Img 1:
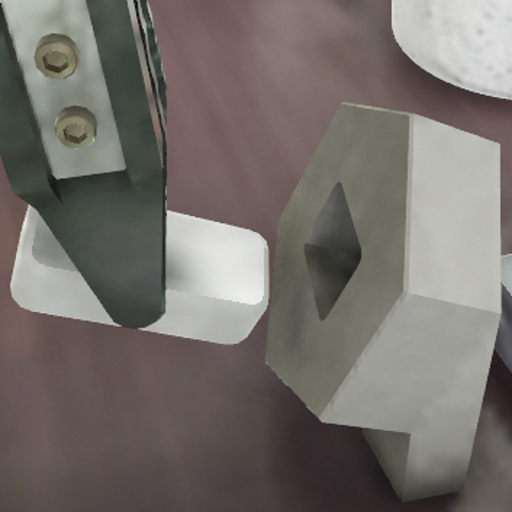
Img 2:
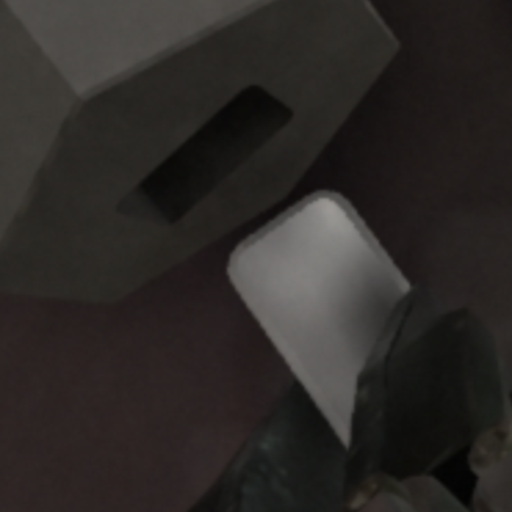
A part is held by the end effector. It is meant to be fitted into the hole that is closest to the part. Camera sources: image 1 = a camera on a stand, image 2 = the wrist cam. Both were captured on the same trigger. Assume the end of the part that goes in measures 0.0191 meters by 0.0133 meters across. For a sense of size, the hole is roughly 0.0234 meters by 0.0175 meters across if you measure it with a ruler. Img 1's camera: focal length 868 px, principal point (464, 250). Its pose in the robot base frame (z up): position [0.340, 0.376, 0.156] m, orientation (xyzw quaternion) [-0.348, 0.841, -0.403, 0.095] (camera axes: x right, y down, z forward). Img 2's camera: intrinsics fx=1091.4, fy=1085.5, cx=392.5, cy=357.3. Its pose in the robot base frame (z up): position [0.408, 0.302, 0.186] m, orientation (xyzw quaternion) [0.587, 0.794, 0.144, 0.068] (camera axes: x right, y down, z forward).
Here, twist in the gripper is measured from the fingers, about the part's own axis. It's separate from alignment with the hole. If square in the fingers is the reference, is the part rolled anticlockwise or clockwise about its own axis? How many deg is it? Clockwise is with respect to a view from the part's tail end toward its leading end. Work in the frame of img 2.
clockwise, 21°
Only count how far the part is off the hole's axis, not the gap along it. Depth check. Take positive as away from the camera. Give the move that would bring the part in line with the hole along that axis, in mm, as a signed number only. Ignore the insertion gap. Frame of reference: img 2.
-14.2
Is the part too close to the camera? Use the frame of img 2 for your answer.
No.
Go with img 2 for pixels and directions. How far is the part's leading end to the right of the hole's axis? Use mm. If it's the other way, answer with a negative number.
1.8
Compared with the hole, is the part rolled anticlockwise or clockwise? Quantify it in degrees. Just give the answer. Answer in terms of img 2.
clockwise, 14°
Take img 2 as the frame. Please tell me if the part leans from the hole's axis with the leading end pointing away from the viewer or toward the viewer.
toward
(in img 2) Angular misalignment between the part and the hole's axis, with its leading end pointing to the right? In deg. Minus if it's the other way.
3
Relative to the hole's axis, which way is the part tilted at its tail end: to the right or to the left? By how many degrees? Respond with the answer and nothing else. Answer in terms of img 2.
left, 3°
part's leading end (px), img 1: (259, 291)
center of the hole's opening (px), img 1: (330, 249)
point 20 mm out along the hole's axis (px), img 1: (228, 224)
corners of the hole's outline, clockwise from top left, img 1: (339, 177), (363, 257), (321, 326), (302, 243)
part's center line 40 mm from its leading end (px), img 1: (32, 245)
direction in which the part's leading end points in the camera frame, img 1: [0.86, 0.22, 0.47]
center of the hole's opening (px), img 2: (207, 160)
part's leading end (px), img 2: (277, 227)
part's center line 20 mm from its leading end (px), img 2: (361, 343)
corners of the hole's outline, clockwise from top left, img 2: (108, 210), (252, 80), (297, 114), (169, 228)
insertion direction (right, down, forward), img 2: [-0.61, -0.78, 0.14]
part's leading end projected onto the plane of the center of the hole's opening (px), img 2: (242, 182)
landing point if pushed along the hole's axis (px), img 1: (299, 299)
